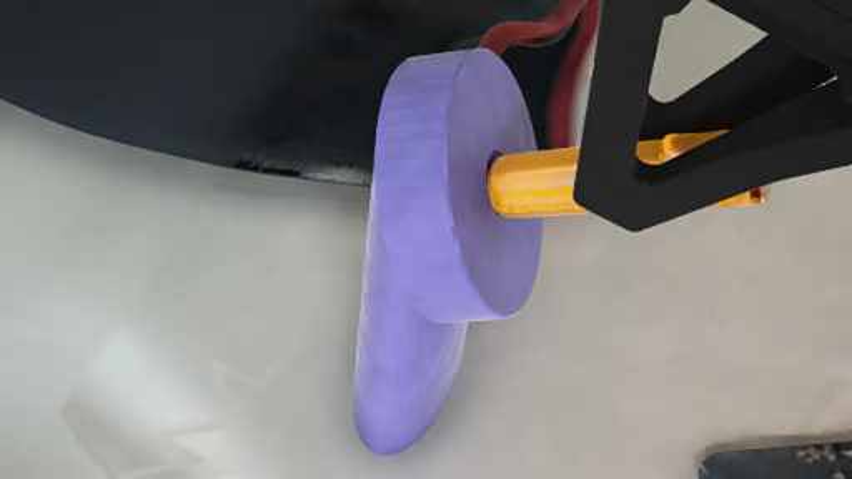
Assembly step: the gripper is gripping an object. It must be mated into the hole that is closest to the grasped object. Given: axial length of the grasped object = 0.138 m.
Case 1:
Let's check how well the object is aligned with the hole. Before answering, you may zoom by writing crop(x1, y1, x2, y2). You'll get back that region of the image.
crop(450, 100, 620, 270)
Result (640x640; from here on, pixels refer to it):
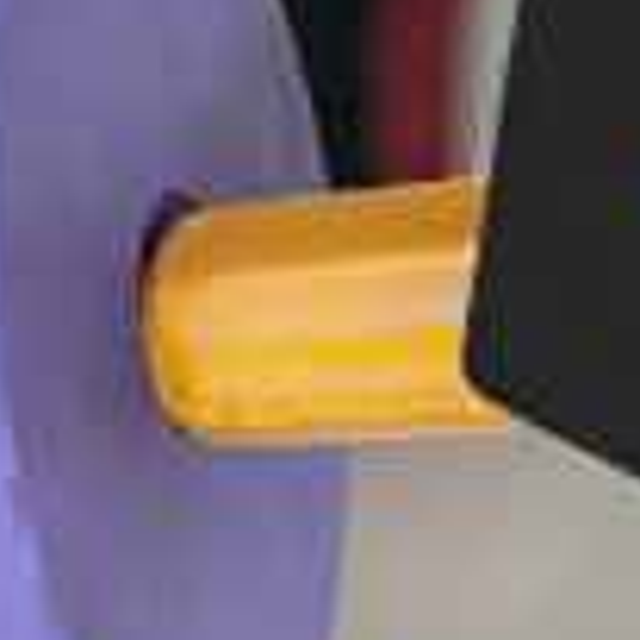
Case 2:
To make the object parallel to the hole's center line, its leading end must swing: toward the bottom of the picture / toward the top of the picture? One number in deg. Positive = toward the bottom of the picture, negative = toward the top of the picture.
1
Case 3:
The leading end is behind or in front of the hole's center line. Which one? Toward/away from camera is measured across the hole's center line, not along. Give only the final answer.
in front
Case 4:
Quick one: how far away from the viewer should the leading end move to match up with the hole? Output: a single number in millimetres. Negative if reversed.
4.6
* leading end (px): [170, 331]
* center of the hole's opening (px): [184, 314]
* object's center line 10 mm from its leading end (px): [347, 315]
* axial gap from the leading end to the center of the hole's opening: 0.8 mm
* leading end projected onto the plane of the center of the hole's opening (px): [156, 332]
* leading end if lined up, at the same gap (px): [197, 313]
